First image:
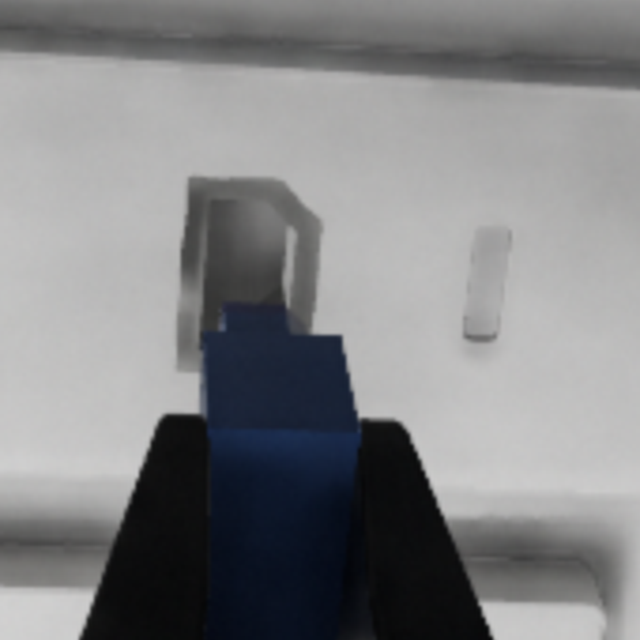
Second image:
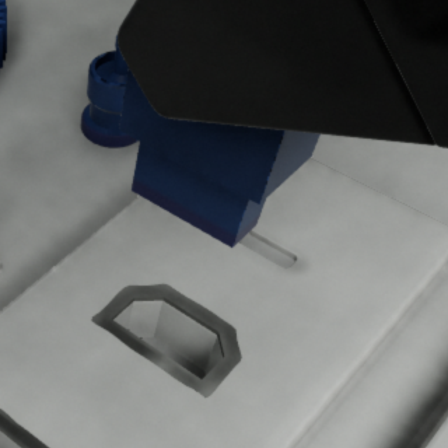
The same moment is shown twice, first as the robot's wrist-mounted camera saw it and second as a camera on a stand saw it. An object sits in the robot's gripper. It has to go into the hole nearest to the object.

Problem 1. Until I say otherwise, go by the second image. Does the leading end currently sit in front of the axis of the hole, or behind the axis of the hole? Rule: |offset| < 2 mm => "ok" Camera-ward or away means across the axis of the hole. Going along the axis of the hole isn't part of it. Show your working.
The second image: leading end at [196, 203], hole at [173, 331]
The first image: leading end at [258, 384], hole at [248, 277]
Let g be the gap along the axis, d the offset away from the second image's camera, and s the offset to the right in the second image
s ≈ -1.6 mm
In the second image it looks 17.8 mm out along the axis: 0.64 g + 0.77 d + 0.01 s = 17.8
In the first image it looks 0.1 mm across the axis (right is positive): 0.96 d + 0.27 s = 0.1
Solving: g = 27.2 mm, d = 0.6 mm
Final answer: ok

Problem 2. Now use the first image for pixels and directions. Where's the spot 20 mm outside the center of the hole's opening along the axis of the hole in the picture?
[255, 362]

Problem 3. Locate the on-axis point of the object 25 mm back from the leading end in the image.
[274, 536]

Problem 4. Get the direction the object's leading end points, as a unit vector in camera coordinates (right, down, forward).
[-0.08, -0.28, 0.96]

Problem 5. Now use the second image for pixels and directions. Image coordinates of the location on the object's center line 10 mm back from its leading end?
[212, 144]

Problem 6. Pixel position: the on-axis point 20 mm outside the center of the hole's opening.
[196, 246]

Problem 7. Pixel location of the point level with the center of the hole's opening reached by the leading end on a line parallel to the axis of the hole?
[164, 326]

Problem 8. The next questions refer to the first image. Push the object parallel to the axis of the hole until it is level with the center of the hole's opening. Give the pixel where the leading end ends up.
[248, 264]
